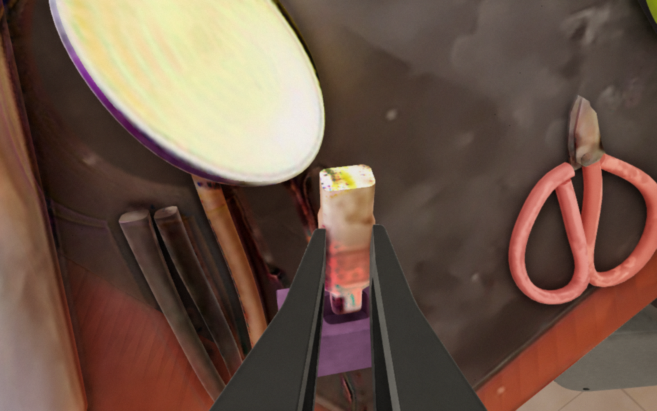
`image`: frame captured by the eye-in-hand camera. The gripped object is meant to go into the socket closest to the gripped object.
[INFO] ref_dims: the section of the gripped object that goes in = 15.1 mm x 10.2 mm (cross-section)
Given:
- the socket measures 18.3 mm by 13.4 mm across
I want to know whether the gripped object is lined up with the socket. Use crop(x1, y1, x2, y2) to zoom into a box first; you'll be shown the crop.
crop(250, 200, 420, 370)
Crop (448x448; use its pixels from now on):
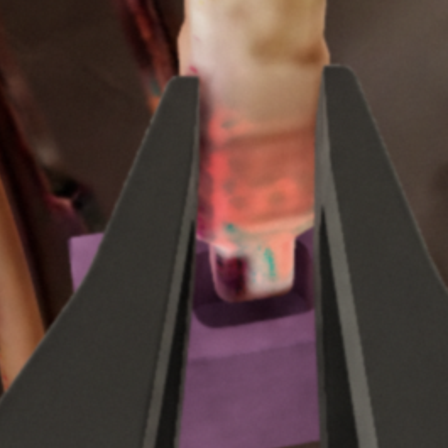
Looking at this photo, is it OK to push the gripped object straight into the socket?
Yes. It's lined up and straight, so push it straight in.
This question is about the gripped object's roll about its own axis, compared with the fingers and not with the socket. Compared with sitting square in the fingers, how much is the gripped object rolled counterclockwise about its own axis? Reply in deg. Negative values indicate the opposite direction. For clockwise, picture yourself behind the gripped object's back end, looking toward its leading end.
+11
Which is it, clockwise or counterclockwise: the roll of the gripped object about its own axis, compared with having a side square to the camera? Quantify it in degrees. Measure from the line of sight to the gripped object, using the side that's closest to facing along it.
counterclockwise, 10°
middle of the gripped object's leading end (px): [251, 269]
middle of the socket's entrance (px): [252, 282]
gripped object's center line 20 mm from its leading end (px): [250, 176]
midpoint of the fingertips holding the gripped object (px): [258, 97]
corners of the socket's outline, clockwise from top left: [182, 255], [303, 235], [326, 310], [197, 332]
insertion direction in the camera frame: [0.03, 0.75, 0.66]
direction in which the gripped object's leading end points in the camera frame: [0.03, 0.75, 0.66]
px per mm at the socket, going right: 7.0
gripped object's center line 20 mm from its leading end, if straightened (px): [250, 175]
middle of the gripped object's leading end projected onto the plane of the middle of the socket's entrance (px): [251, 282]
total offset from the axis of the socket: 0.2 mm
